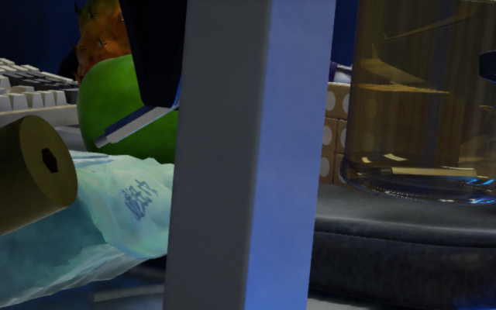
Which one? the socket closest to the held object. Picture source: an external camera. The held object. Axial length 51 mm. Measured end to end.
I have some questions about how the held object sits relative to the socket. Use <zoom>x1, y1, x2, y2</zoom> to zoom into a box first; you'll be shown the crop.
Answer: <zoom>0, 40, 190, 230</zoom>
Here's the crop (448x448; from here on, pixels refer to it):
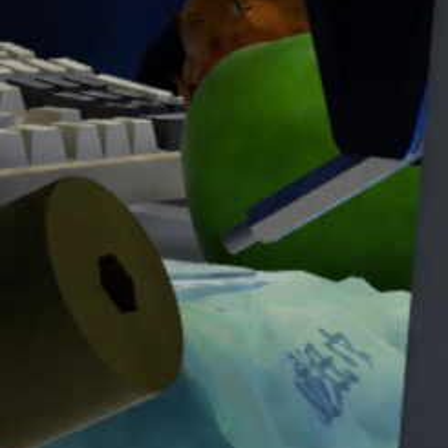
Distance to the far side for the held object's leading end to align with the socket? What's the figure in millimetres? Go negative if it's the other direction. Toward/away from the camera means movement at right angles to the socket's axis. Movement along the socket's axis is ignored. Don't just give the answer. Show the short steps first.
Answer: Leading end at [228, 244], socket at [117, 283]
Gap along the axis ≈ 14.3 mm
Pushed straight in, it lands at [131, 288]
Its miss has a component of 10.7 px to the far side
Scale that way ≈ 3.63 px/mm
Offset = 10.7 / 3.63 = 2.9 mm
Final answer: -2.9
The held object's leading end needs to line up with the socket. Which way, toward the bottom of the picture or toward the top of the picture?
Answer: up
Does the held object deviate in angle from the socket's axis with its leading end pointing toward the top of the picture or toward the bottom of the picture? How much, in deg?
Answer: 5° down
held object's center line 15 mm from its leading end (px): [324, 188]
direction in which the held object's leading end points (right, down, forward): [-0.82, 0.45, 0.36]
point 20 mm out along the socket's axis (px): [254, 221]
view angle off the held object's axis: 63°
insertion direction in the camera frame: [-0.88, 0.38, 0.29]
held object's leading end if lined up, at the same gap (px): [214, 239]
